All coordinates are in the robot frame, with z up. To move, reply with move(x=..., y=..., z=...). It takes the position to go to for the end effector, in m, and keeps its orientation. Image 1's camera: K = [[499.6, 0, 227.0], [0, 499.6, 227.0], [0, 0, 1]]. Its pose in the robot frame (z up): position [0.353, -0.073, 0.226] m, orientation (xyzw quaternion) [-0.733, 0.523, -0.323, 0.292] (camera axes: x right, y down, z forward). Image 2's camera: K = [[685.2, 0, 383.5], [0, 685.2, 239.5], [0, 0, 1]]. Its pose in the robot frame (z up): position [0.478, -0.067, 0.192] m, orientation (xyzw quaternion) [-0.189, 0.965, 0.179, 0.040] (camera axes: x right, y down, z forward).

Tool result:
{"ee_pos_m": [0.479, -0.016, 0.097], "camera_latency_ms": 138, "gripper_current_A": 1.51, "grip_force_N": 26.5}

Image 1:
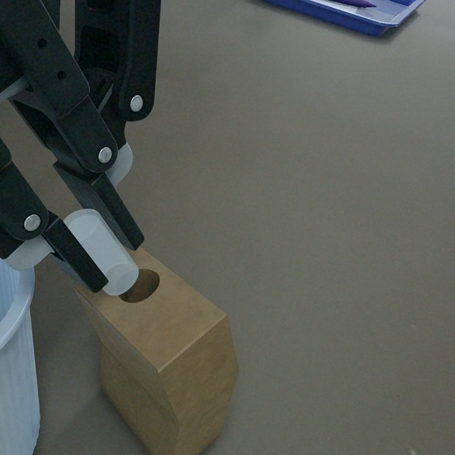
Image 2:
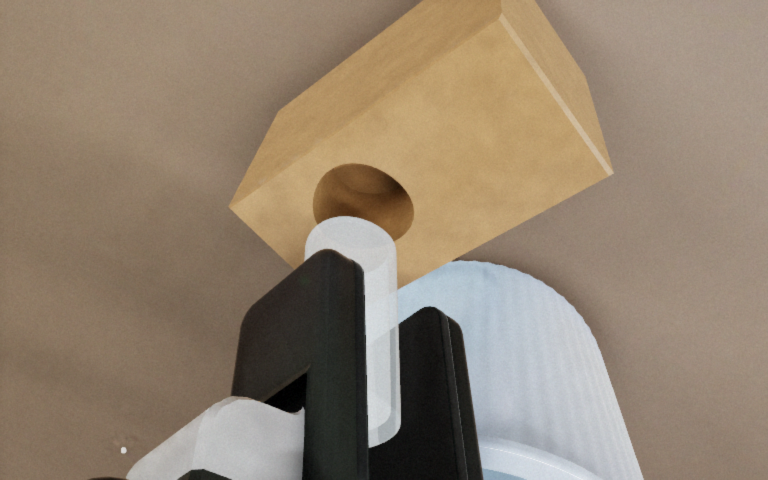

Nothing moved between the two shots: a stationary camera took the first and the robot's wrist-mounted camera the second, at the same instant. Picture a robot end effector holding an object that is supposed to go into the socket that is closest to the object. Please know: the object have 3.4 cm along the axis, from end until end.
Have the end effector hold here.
move(x=0.479, y=-0.016, z=0.097)
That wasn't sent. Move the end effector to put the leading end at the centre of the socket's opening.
move(x=0.480, y=-0.023, z=0.095)
